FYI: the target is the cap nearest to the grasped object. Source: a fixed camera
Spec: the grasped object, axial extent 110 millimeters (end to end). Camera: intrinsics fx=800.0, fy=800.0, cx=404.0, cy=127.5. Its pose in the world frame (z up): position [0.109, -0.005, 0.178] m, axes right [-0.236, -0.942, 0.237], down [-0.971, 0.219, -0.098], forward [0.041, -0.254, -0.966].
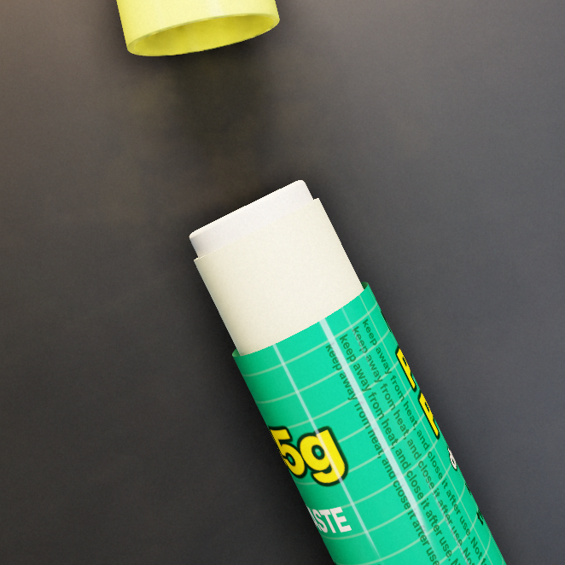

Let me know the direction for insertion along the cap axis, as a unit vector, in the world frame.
[1.00, 0.00, 0.00]
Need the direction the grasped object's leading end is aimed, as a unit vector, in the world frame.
[0.98, 0.22, -0.03]
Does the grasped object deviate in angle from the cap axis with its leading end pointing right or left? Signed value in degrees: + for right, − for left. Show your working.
Leading end at (246, 206)
50 mm back along its center line: (357, 432)
If it were straight, that would be at (304, 454)
The difference has a component of 56.9 px right
At about 5.17 px/mm, that's 56.9 / 5.17 = 11.0 mm
Its back end leans asin(11.0 / 50) = 13° that way, so its leading end points left
Answer: -13
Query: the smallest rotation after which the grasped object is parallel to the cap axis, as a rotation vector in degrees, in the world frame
[0, -2, -13]
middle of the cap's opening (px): (205, 36)
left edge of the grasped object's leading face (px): (187, 234)
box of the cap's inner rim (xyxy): [135, 15, 273, 54]
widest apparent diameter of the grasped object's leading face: 128 px
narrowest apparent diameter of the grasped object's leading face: 2 px
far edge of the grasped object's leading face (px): (246, 206)
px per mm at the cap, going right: 5.1
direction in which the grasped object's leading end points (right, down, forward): [-0.44, -0.90, 0.01]
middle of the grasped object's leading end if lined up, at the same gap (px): (245, 206)
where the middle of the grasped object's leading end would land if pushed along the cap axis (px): (206, 36)
